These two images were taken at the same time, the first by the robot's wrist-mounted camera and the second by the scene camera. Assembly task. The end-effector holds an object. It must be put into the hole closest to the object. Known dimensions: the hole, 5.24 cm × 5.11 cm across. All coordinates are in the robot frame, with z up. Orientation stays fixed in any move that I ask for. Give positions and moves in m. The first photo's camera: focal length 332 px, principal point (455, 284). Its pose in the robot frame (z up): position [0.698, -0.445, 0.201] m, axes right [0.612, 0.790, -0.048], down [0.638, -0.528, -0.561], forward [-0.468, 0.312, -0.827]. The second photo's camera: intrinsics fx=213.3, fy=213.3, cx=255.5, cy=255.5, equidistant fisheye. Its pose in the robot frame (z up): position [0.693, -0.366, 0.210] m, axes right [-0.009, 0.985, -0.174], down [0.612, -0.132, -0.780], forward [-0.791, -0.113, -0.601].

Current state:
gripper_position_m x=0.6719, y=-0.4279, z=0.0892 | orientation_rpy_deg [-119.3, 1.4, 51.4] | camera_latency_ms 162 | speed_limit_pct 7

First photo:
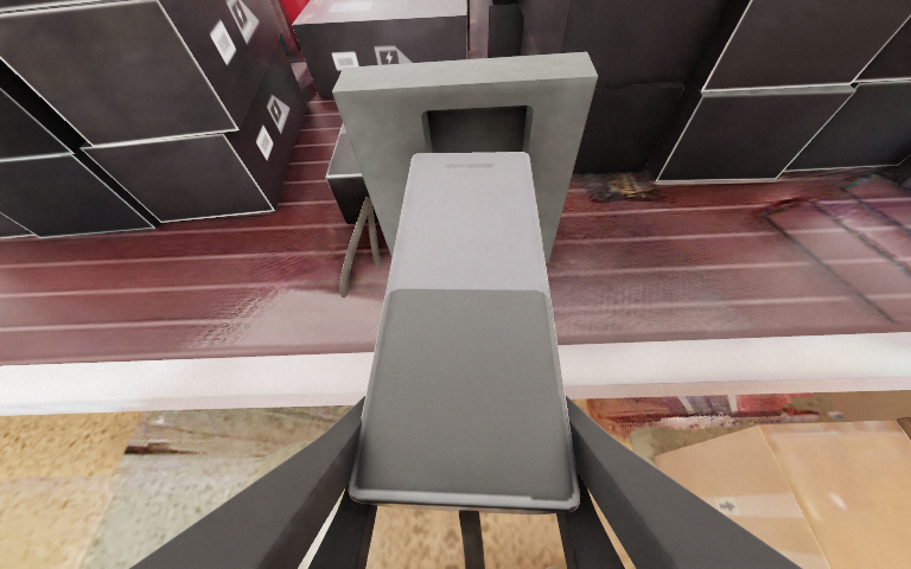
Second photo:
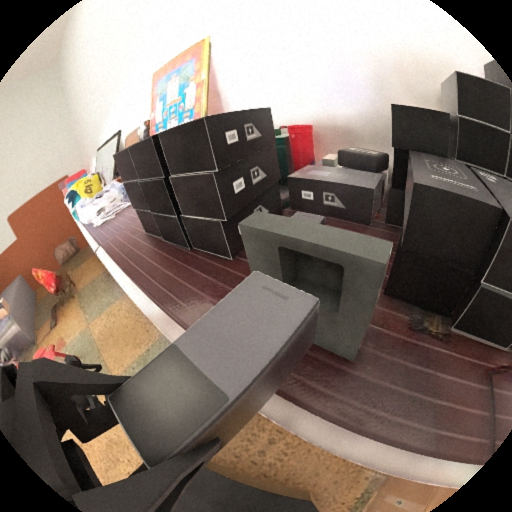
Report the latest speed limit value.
7%
